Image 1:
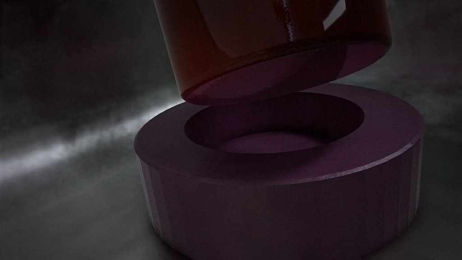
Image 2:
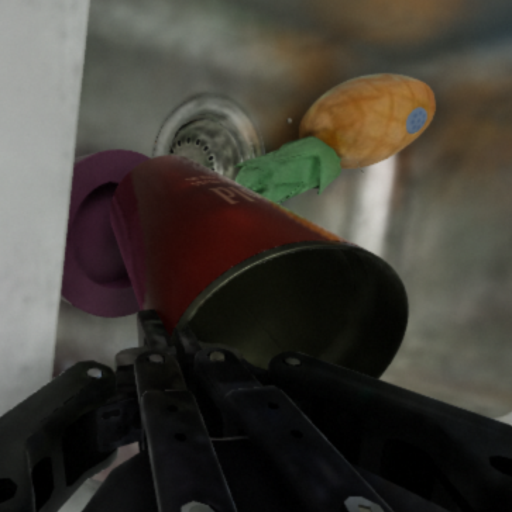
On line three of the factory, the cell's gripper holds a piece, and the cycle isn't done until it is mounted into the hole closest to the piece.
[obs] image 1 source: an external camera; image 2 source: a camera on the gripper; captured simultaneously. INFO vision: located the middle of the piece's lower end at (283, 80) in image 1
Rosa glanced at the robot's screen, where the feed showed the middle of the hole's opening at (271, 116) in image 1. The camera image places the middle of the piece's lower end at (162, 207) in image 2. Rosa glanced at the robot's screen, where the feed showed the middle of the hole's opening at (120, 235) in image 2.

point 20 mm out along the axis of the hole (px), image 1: (267, 69)
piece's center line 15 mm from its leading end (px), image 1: (273, 37)
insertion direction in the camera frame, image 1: [0.11, 0.93, 0.35]
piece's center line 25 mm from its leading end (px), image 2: (175, 222)
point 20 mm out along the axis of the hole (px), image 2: (136, 237)
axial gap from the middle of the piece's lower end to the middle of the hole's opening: 21.0 mm
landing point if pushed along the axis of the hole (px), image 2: (144, 206)
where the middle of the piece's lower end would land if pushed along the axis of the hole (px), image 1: (287, 138)
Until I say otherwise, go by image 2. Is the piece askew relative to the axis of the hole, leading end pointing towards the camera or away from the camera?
away
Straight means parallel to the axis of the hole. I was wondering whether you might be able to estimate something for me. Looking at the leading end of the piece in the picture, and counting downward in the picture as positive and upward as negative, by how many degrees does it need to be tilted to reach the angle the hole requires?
+22°
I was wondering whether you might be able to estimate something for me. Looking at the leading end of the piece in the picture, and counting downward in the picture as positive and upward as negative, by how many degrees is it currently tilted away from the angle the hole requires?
-22°
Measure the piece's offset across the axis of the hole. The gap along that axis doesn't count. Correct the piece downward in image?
Yes
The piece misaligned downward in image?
No
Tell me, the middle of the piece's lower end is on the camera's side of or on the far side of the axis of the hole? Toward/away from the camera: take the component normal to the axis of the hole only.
far side
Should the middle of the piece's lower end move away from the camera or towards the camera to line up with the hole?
towards
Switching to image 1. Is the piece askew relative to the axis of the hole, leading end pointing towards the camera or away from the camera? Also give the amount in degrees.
24° towards
